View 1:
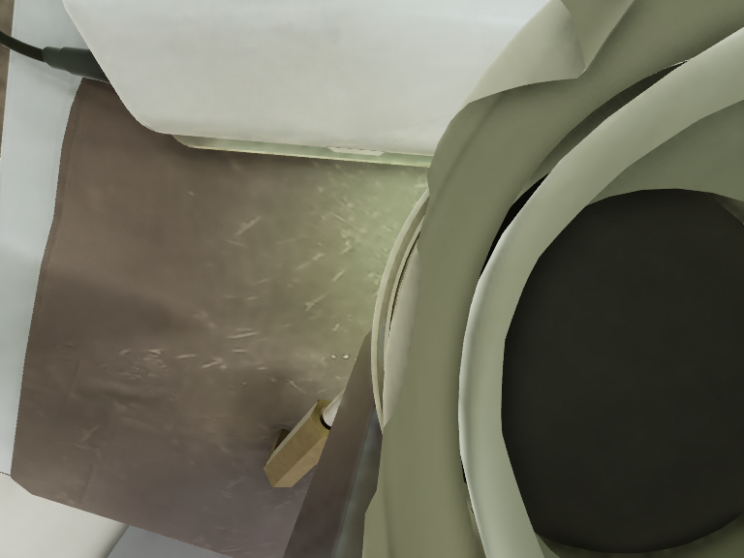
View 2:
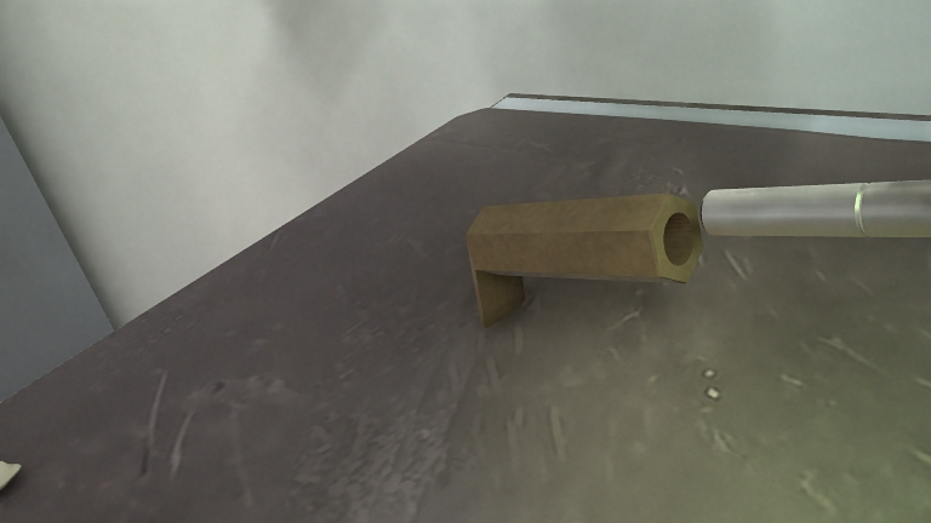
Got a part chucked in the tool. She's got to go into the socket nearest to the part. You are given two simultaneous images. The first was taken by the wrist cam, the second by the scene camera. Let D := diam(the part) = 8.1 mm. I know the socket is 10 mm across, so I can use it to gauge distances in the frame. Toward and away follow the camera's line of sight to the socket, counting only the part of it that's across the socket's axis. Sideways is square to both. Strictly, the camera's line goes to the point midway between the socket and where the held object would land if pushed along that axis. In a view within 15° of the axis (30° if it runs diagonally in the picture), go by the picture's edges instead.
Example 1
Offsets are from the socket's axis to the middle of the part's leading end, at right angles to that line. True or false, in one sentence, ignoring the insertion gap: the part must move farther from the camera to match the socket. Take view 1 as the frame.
True, it must move farther from the camera.
